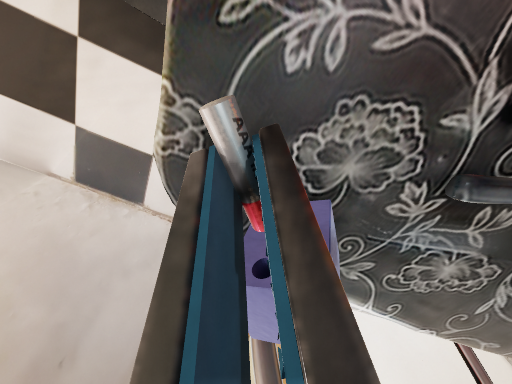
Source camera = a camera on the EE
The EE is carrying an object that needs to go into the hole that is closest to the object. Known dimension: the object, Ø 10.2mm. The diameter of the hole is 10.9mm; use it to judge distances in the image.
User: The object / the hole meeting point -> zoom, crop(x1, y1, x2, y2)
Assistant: crop(180, 90, 400, 310)
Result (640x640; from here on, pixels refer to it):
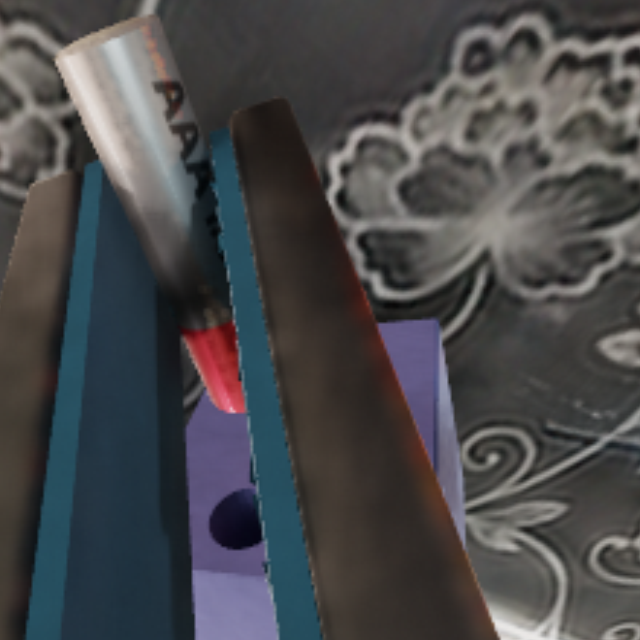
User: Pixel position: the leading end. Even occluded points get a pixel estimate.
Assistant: (252, 392)
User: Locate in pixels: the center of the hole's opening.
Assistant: (244, 517)
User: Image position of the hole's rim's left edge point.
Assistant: (209, 531)
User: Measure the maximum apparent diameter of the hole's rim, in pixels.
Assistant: 75 px
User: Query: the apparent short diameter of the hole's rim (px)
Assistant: 57 px
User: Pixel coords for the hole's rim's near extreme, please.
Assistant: (253, 546)
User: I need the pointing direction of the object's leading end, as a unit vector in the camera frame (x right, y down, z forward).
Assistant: [0.33, 0.81, 0.48]
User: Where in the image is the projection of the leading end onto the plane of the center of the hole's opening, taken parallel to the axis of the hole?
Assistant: (294, 510)
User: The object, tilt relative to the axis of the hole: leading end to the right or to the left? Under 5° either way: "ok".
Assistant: ok
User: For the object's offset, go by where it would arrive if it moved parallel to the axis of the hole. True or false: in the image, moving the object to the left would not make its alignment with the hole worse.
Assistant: True
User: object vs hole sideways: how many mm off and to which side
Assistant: 7 mm, right
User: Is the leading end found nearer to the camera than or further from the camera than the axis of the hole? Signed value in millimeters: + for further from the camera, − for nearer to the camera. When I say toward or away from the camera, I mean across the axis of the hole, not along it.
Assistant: -2
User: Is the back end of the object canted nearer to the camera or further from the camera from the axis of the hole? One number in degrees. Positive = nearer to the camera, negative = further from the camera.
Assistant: 2
